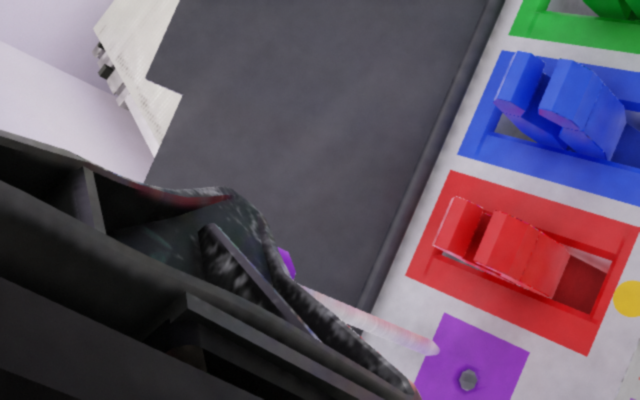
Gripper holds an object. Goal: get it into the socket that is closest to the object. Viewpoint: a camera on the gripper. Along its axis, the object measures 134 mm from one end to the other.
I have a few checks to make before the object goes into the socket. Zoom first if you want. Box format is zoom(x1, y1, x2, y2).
zoom(370, 250, 520, 400)
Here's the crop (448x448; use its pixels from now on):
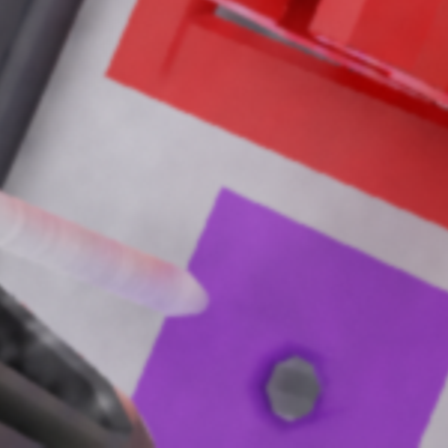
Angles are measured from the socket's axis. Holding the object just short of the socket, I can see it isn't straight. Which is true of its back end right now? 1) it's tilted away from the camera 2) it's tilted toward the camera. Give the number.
1
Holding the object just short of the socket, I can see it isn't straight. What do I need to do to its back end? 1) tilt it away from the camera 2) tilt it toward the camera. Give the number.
2
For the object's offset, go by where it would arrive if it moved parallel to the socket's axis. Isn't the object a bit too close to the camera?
No
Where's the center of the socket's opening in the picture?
[283, 386]
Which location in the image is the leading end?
[199, 301]
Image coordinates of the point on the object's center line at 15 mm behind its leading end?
[110, 264]
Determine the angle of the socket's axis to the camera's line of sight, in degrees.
29
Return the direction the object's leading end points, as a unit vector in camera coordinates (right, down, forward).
[0.70, 0.37, 0.61]
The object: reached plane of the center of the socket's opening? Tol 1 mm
No
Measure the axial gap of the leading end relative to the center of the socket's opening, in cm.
1.7
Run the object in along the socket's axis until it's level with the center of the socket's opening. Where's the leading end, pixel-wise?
[275, 324]
